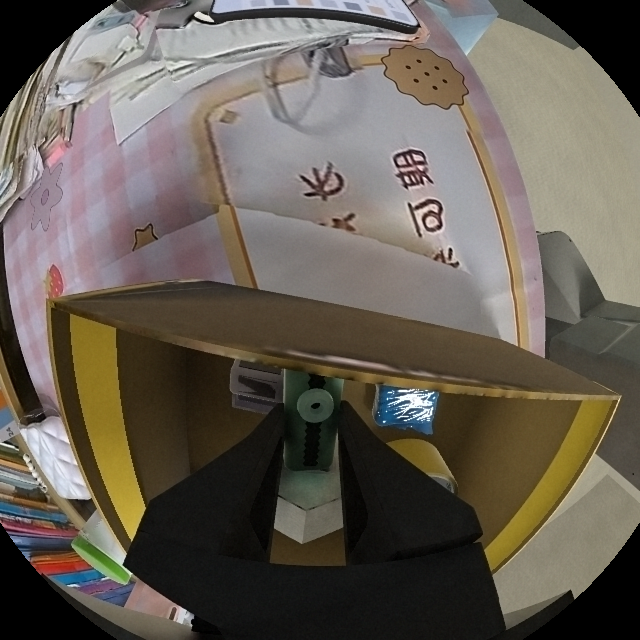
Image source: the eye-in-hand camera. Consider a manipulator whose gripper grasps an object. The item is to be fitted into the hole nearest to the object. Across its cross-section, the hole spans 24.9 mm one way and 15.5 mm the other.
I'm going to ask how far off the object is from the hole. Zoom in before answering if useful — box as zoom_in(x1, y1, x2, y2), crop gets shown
zoom_in(250, 350, 410, 510)
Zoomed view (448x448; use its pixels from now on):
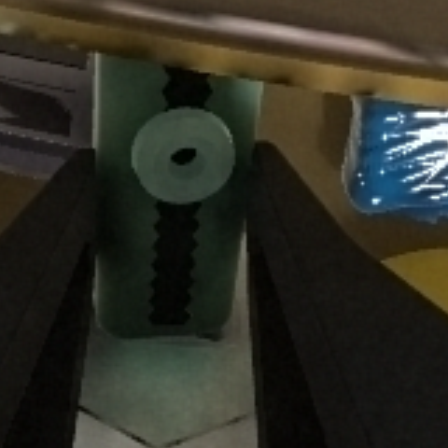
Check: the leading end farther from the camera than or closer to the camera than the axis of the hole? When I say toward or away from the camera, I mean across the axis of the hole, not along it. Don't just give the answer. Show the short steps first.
Leading end at (160, 320), hole at (163, 312)
Gap along the axis ≈ 0.3 mm
Pushed straight in, it lands at (160, 321)
Its miss has a component of 10.1 px closer to the camera
Scale that way ≈ 3.54 px/mm
Offset = 10.1 / 3.54 = 2.9 mm
Answer: Closer
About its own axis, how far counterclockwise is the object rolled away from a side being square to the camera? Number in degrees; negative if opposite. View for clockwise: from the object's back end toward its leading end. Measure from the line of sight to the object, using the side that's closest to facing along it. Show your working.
Across its leading end, its midline runs from (102, 322) to (217, 316)
Square to the camera, that would run from (102, 315) to (218, 324)
So it's rolled about 12° counterclockwise
Answer: 12
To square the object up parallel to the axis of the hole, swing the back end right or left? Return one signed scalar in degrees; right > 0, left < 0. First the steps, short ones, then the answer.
Leading end at (160, 320)
30 mm back along its center line: (170, 185)
If it were straight, that would be at (174, 186)
The difference has a component of 4.2 px left
At about 6.22 px/mm, that's 4.2 / 6.22 = 0.7 mm
Its back end leans asin(0.7 / 30) = 1° that way, so its leading end points right
Answer: 1
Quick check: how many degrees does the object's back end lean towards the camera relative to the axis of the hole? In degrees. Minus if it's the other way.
-1
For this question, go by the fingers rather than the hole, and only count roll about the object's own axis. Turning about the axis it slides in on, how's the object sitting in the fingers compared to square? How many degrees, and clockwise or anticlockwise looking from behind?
11 degrees anticlockwise
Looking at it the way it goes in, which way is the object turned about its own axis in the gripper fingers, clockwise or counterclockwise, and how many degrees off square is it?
11° counterclockwise
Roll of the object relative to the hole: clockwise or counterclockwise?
Counterclockwise
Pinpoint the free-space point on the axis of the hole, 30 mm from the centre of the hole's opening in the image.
(177, 179)
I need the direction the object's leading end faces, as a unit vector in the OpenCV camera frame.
[-0.08, 0.98, 0.18]
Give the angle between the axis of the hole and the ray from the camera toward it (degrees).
48
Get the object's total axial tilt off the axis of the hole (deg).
1
